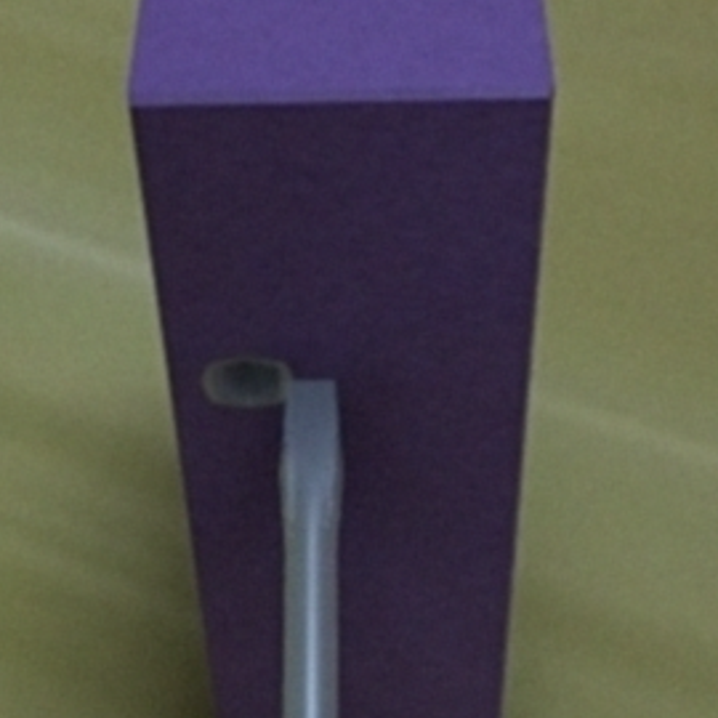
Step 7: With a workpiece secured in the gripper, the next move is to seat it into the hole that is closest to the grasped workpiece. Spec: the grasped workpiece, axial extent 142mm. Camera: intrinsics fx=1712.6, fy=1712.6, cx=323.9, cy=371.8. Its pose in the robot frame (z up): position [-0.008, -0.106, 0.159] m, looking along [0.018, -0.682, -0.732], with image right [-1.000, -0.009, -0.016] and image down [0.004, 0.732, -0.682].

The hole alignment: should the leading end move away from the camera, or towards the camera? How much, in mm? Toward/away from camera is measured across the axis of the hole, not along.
2.8 mm away

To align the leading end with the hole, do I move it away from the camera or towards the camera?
Away

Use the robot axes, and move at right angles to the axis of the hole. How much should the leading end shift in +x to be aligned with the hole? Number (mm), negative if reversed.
+4.8

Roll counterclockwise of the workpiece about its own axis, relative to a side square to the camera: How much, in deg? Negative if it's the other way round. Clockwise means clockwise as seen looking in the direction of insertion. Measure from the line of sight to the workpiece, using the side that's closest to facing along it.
+3

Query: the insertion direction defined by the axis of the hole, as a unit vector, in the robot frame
[0.00, -1.00, 0.00]

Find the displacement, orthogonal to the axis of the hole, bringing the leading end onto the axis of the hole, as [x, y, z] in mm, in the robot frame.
[4.8, 0.0, -2.5]

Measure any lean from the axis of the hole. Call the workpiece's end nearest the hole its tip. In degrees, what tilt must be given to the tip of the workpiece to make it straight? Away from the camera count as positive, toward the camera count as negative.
+6°

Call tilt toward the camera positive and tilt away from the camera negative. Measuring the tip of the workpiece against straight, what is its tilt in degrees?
+6°

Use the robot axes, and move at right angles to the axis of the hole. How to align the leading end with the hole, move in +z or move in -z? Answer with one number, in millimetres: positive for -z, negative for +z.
+2.5
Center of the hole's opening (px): [248, 382]
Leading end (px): [311, 383]
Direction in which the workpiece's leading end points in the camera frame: [0.00, -0.80, 0.60]
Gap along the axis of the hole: 2.3 mm
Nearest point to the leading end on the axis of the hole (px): [246, 406]
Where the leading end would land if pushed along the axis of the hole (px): [312, 359]
